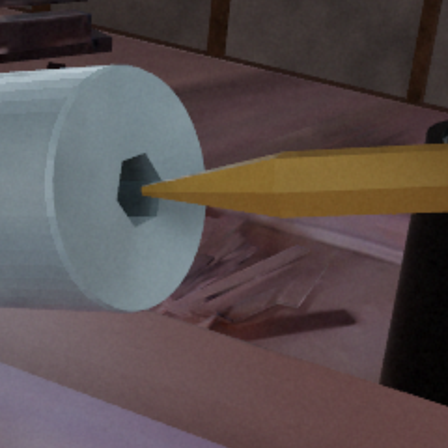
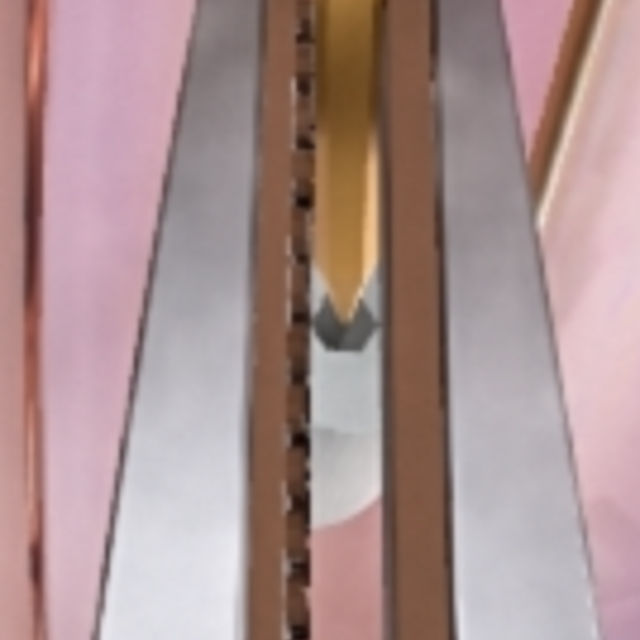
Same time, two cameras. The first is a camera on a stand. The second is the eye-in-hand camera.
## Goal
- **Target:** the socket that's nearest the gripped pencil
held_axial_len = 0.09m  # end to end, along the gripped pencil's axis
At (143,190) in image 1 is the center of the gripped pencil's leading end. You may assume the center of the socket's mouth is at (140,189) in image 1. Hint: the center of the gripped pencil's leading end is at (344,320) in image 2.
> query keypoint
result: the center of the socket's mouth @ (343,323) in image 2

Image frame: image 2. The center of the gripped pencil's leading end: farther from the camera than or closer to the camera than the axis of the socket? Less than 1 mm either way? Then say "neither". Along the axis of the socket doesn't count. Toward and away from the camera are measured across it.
neither
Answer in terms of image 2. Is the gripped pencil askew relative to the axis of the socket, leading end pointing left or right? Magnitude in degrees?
8.8 deg right
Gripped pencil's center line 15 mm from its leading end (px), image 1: (293,183)
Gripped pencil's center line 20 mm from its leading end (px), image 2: (345,222)
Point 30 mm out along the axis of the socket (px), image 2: (401,171)
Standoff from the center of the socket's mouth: 0.4 mm
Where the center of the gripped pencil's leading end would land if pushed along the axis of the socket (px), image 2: (343,322)
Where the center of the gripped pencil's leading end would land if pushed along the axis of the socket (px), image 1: (139,190)
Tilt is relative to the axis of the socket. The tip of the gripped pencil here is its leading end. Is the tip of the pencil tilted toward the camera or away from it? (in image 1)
toward
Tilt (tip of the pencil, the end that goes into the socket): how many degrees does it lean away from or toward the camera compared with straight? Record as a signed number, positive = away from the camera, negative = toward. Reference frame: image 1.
-9.0°
